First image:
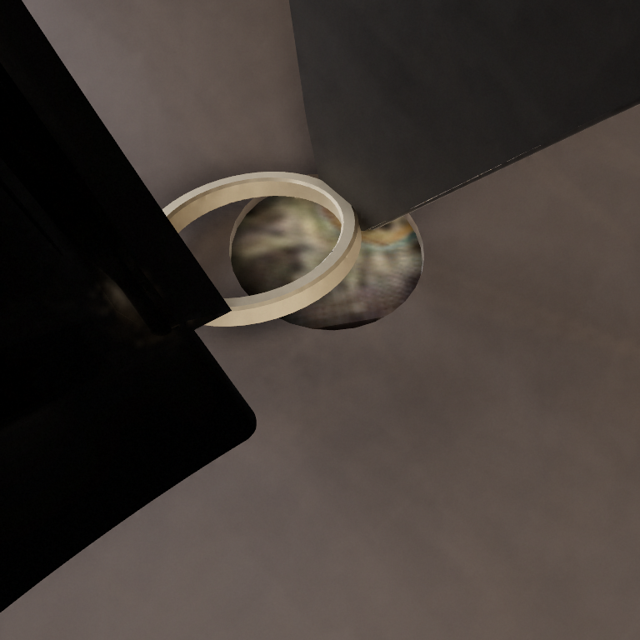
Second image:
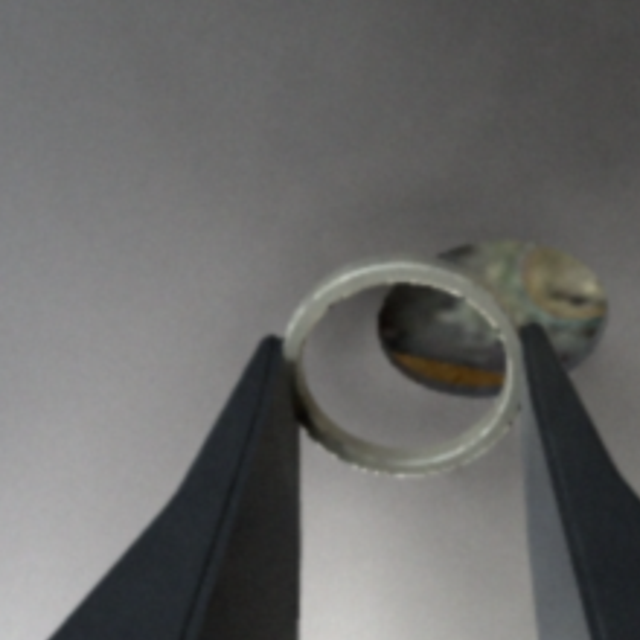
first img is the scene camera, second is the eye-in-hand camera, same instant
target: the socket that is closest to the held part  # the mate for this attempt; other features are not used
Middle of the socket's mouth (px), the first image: (331, 247)
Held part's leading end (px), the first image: (256, 249)
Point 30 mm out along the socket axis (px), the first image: (334, 115)
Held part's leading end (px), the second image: (405, 364)
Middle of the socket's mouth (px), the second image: (493, 326)
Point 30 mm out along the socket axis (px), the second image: (518, 527)
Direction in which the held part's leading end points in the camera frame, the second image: [-0.02, -0.50, 0.87]
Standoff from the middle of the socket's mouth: 7 mm
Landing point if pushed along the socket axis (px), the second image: (403, 325)
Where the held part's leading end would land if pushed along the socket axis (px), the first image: (260, 272)

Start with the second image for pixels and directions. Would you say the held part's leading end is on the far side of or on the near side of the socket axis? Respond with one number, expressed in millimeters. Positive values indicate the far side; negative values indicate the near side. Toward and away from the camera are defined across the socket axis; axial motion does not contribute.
-2

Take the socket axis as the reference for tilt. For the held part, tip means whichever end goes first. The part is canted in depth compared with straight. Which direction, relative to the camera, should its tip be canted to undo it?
Toward the camera

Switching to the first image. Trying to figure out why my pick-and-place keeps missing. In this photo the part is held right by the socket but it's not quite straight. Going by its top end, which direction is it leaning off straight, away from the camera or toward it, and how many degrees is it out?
Away from the camera, 17°

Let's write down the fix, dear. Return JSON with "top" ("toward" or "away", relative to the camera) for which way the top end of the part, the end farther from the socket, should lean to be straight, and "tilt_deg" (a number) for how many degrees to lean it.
{"top": "toward", "tilt_deg": 17}

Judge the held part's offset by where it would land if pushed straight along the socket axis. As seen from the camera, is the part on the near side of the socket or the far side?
near
